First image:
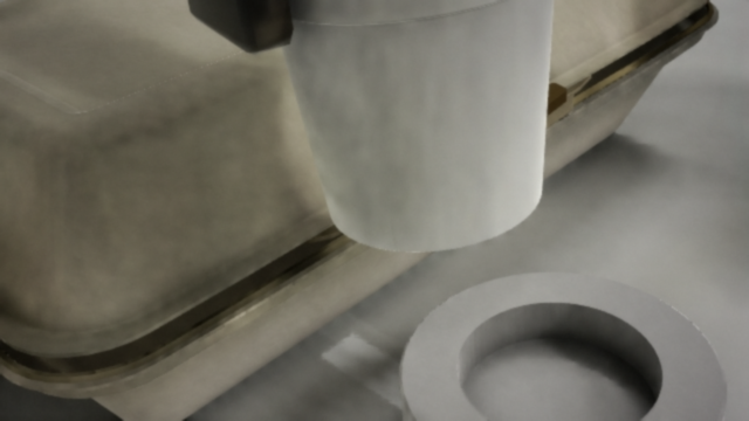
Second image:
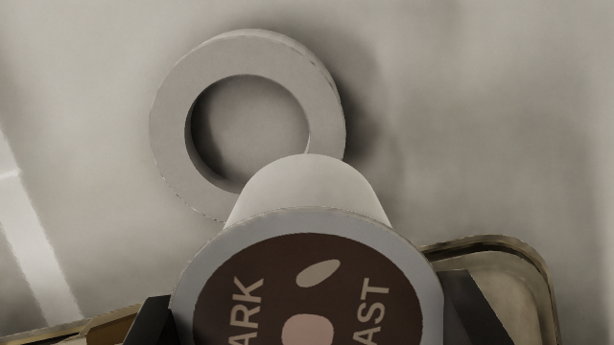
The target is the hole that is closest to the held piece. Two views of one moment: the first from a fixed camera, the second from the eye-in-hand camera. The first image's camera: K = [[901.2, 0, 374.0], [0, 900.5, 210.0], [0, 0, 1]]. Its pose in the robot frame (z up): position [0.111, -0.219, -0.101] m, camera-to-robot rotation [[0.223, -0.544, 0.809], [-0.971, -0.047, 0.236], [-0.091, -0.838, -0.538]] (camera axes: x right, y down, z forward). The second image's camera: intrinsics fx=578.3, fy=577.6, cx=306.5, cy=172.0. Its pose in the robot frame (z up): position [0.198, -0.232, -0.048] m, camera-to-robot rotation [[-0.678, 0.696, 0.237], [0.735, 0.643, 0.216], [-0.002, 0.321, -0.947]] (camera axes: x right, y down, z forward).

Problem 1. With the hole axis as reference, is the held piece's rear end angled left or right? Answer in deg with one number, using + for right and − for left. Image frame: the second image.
+1
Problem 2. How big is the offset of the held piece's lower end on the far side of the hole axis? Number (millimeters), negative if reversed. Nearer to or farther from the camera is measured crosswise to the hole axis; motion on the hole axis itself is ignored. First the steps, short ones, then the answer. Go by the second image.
The second image: leading end at (307, 220), hole at (247, 136)
The first image: leading end at (434, 196), hole at (557, 366)
Let g be the gap along the axis, d the offset away from the second image's camera, and s the offset to the right in the second image
s ≈ 20.8 mm
In the second image it looks 14.3 mm out along the axis: 0.28 g + 0.94 d - 0.19 s = 14.3
In the first image it looks 27.7 mm out along the axis: 0.74 g + 0.59 d - 0.34 s = 27.7
Solving: g = 41.3 mm, d = 7.1 mm
So: +7.1
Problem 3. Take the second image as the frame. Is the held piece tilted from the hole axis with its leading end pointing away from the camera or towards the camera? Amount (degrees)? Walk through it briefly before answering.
Leading end at (307, 220)
30 mm back along its center line: (307, 288)
If it were straight, that would be at (307, 278)
The difference has a component of 10.7 px away from the camera
At about 4.3 px/mm, that's 10.7 / 4.3 = 2.5 mm
Its rear end leans asin(2.5 / 30) = 5° that way, so its leading end points towards the camera
So: towards, 5 deg
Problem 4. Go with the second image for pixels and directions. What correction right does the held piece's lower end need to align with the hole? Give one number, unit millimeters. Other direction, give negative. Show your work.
Leading end at (307, 220), hole at (247, 136)
Gap along the axis ≈ 41.7 mm
Pushed straight in, it lands at (307, 168)
Its miss has a component of 65.1 px right
Scale that way ≈ 3.13 px/mm
Offset = 65.1 / 3.13 = 20.8 mm
So: -20.8
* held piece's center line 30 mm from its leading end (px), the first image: (415, 29)
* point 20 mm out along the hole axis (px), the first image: (559, 285)
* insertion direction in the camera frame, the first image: [0.09, 0.84, 0.54]
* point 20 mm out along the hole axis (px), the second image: (240, 155)
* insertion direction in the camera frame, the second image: [0.00, -0.32, 0.95]
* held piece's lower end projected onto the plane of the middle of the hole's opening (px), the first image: (446, 374)
